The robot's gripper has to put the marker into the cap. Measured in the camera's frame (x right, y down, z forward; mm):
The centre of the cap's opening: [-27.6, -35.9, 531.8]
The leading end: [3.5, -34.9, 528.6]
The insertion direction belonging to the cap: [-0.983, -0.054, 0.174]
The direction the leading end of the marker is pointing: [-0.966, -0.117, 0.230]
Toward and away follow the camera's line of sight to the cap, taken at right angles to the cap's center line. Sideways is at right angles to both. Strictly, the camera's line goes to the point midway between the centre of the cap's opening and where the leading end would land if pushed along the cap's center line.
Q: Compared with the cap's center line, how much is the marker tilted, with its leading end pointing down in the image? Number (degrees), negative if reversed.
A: -3.4
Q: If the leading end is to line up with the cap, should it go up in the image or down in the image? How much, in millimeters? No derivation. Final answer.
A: 1 mm down
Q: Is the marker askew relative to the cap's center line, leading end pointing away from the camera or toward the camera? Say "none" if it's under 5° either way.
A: none
